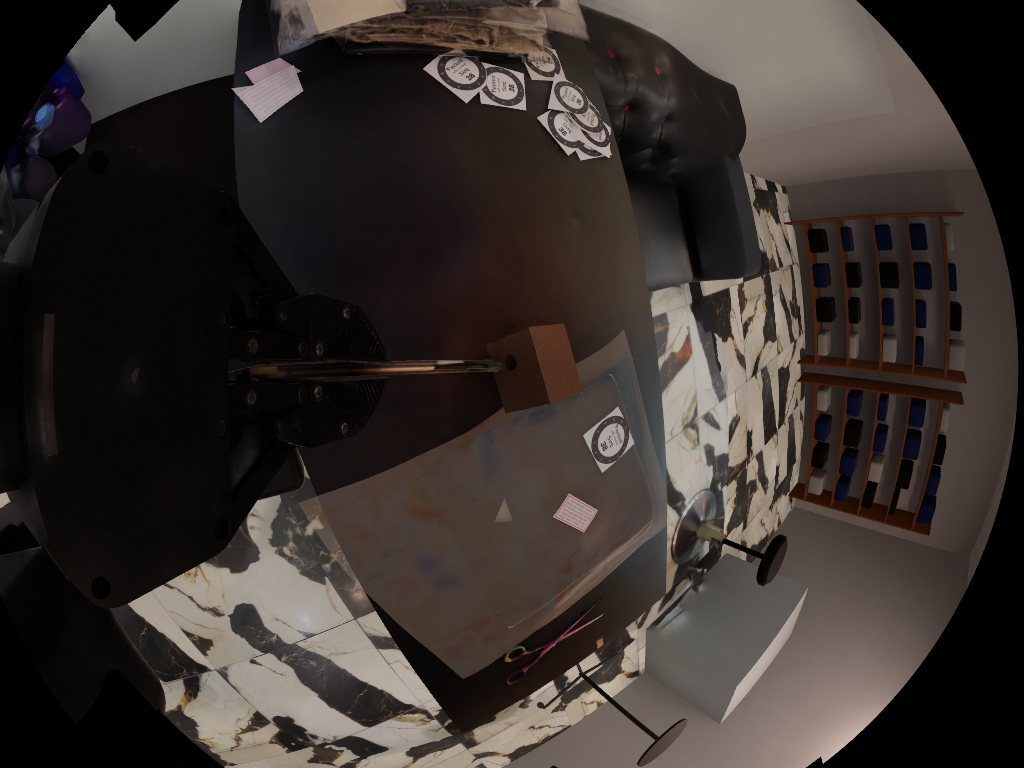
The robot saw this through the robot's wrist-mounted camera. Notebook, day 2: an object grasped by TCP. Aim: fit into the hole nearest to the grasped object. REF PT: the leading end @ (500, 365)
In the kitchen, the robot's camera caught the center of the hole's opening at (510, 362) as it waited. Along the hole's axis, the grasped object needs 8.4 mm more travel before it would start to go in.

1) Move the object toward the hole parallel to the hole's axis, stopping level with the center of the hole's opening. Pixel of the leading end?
(508, 363)
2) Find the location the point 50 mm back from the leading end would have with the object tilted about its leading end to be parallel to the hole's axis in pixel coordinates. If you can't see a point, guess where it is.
(443, 378)
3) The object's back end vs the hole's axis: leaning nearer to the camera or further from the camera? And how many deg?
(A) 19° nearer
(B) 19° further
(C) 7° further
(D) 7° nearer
C
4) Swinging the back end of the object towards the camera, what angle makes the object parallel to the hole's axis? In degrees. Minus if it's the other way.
7
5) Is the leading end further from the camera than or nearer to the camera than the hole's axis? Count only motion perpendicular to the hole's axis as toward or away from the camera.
Further
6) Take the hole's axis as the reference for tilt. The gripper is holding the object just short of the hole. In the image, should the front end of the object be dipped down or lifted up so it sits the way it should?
up
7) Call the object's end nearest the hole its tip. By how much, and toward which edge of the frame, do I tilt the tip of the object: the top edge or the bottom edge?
9° toward the top edge
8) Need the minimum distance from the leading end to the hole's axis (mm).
2.6 mm
